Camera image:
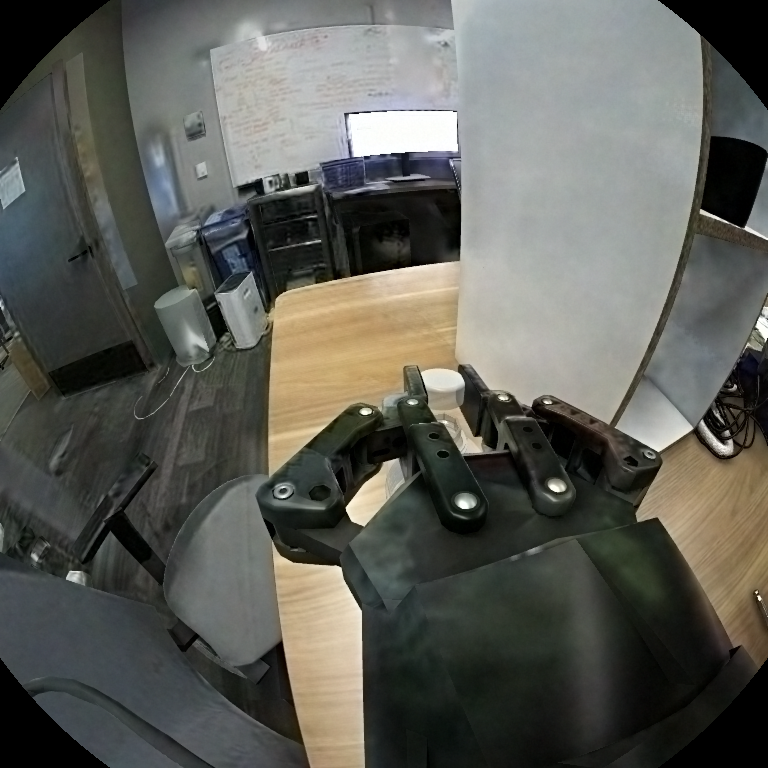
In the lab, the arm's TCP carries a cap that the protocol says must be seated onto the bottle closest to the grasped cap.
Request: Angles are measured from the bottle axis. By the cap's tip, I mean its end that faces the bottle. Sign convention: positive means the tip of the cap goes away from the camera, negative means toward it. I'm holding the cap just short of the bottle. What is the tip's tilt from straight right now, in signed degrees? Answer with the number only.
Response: -15
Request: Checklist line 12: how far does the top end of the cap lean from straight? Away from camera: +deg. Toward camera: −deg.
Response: 15°
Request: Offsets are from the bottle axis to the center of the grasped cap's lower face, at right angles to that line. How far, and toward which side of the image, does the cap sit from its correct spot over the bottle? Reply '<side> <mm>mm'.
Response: left 2.1mm
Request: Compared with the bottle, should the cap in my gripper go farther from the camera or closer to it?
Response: It should go closer to the camera.
